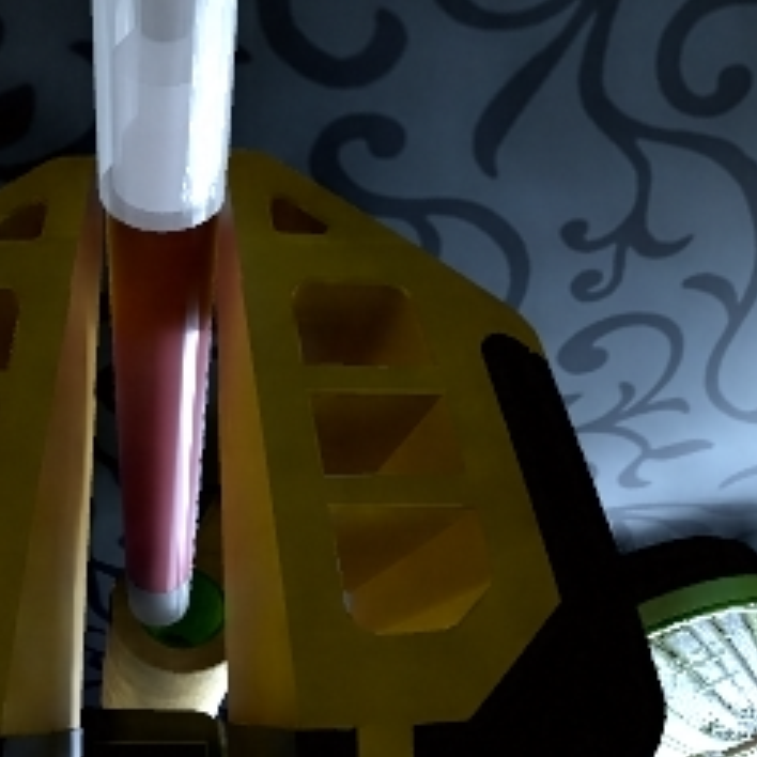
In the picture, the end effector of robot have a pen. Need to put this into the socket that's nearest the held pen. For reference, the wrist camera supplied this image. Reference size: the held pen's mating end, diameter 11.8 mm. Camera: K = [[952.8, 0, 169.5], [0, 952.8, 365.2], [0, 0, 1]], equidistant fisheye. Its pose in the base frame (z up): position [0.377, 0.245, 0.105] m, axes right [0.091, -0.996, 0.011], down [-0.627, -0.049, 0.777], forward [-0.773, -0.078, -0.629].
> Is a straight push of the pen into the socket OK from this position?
Not yet. Tilt the pen's rear end 4 deg right, pivoting on its leading end. Move the pen 5 mm right. Then guide it straight in.
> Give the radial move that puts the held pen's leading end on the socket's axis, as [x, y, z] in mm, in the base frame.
[0.0, -4.7, 0.0]
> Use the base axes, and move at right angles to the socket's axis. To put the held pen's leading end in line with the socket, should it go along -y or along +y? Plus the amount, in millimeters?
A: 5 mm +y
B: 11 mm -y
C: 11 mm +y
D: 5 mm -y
D
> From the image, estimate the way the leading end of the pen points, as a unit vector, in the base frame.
[-1.00, -0.08, -0.01]
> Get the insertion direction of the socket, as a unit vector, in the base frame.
[-1.00, 0.00, 0.00]
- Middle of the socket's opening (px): (182, 606)
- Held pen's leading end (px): (158, 601)
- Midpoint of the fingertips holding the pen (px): (162, 185)
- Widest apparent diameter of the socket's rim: 82 px
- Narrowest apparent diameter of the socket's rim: 73 px
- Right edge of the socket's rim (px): (222, 615)
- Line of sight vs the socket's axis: 25 deg
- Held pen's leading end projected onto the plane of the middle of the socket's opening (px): (157, 606)
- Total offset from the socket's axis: 5 mm
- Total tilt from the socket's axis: 4 deg
